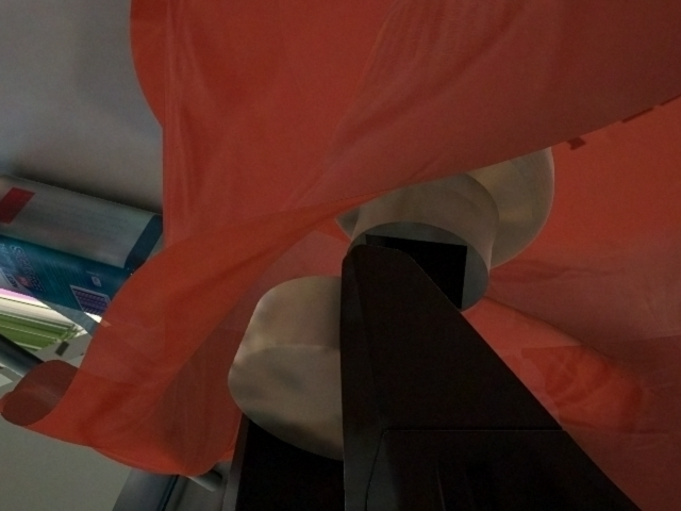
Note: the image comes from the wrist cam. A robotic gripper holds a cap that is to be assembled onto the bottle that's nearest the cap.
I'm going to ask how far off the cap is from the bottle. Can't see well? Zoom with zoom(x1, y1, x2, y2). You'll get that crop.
zoom(170, 80, 540, 450)
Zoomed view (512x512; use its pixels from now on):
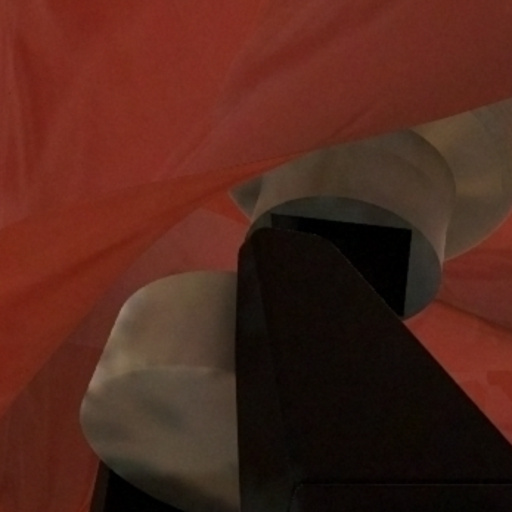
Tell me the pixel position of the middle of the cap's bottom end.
(254, 367)
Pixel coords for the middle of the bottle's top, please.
(339, 268)
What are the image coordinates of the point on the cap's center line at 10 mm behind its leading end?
(237, 431)
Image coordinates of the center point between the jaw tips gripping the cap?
(208, 326)
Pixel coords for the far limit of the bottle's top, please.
(323, 324)
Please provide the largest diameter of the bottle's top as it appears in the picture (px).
201 px
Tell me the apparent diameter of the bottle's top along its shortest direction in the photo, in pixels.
128 px
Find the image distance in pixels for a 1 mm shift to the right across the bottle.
6.4
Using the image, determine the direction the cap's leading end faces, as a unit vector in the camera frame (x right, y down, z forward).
[0.23, -0.72, 0.66]
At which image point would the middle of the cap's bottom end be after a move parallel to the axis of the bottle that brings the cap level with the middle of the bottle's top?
(288, 242)
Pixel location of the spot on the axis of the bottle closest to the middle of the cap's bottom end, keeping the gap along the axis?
(311, 394)
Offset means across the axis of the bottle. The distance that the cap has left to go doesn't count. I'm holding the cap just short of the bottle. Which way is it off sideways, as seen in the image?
Left.
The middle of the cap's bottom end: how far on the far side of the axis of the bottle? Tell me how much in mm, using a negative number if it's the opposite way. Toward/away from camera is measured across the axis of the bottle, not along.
-3.0
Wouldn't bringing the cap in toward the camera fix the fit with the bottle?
No
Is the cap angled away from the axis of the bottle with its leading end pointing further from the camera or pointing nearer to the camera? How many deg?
Further, 1 degree
